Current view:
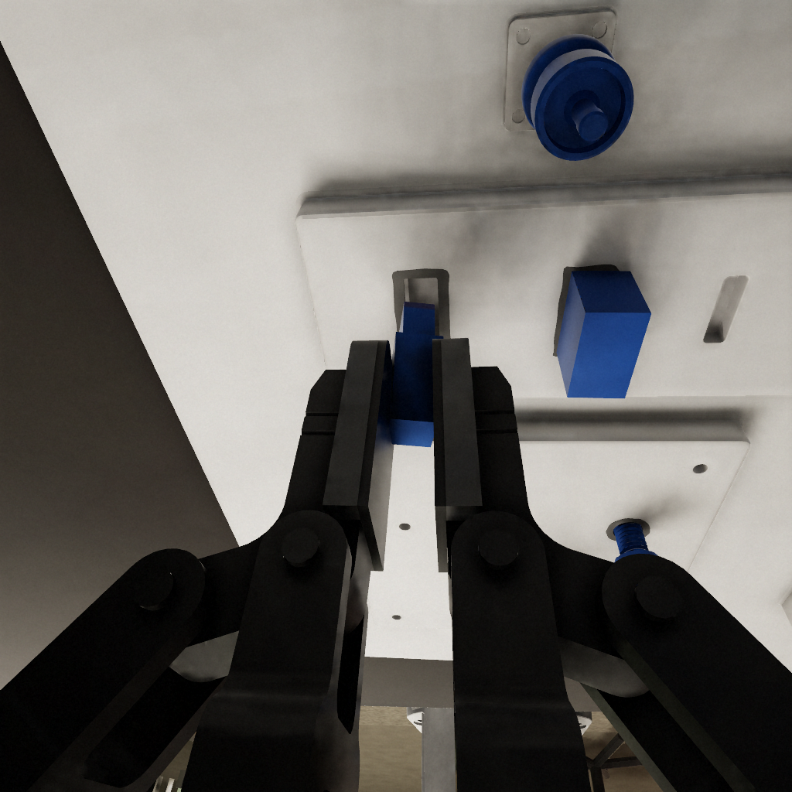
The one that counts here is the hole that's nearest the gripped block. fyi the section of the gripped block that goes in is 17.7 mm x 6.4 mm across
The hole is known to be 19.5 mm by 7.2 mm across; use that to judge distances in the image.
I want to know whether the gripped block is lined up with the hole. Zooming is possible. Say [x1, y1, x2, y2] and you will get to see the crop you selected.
[290, 220, 520, 450]
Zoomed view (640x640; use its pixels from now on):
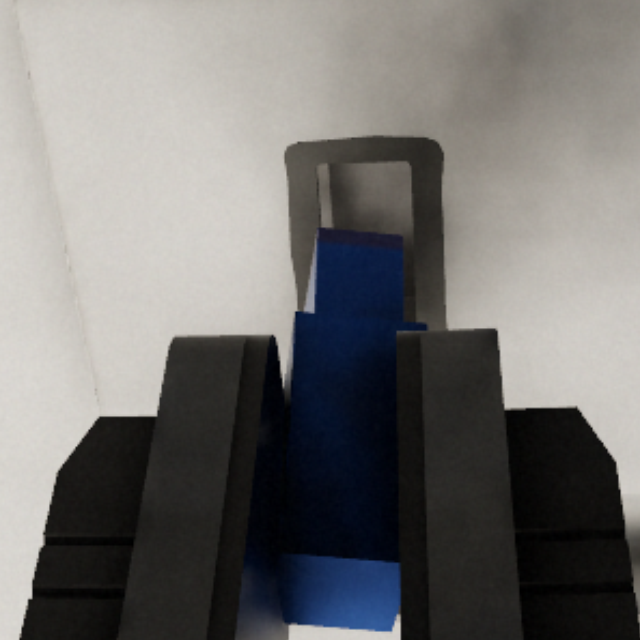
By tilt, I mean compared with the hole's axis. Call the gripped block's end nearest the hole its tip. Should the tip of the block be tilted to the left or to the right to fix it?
The tip should be tilted to the right.
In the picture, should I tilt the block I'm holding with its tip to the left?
No
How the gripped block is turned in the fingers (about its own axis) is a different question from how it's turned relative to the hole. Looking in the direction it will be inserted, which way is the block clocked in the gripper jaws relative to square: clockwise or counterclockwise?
Clockwise
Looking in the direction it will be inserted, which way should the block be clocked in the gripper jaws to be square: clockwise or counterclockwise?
Counterclockwise
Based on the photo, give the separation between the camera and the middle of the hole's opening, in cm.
12.4 cm
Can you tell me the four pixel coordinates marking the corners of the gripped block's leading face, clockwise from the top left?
(317, 227), (403, 235), (369, 384), (293, 377)
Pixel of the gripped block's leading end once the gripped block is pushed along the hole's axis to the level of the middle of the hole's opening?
(349, 271)
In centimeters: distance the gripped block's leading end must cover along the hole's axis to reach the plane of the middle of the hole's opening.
0.56 cm
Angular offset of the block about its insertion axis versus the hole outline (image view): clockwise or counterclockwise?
clockwise
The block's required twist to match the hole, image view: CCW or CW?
CCW
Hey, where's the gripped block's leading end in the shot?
(345, 310)
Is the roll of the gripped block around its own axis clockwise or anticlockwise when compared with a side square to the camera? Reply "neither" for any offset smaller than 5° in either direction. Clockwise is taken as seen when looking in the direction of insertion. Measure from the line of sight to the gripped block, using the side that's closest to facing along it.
clockwise
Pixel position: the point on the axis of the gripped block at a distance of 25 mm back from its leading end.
(338, 583)
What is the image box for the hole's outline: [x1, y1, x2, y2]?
[316, 160, 416, 366]
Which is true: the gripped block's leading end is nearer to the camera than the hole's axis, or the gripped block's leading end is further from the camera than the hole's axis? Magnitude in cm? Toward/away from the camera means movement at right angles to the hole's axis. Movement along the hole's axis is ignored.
further, 0.04 cm
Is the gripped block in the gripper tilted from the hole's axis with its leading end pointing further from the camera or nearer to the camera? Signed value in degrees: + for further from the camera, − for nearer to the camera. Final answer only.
-14
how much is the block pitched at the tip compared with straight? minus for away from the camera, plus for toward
+14°
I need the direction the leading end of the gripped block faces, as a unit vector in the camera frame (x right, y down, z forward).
[0.04, -0.82, 0.57]
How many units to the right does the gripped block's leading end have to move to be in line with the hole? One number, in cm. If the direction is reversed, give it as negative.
0.16
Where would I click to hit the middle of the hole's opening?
(369, 269)
